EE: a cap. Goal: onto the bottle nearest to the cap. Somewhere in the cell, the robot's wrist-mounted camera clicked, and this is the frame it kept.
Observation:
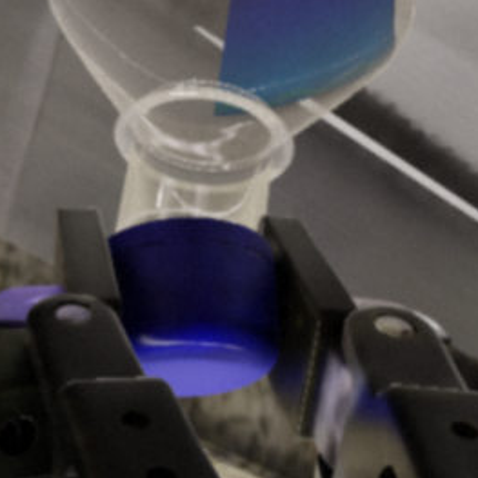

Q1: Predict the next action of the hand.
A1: Swing the cap's tail end 11° to the left, pivoting on its leading end. Shift the cap 1 mm to the right and 3 mm away from the viewer. Then slide it straight on.
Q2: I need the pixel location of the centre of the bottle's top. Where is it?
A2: (187, 244)
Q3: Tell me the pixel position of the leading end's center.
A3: (181, 259)
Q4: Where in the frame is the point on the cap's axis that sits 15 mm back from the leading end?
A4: (186, 343)
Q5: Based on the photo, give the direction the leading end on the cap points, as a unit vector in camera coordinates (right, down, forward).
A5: [0.01, -0.87, 0.49]
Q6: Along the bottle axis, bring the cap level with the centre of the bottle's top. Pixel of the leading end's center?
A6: (184, 234)
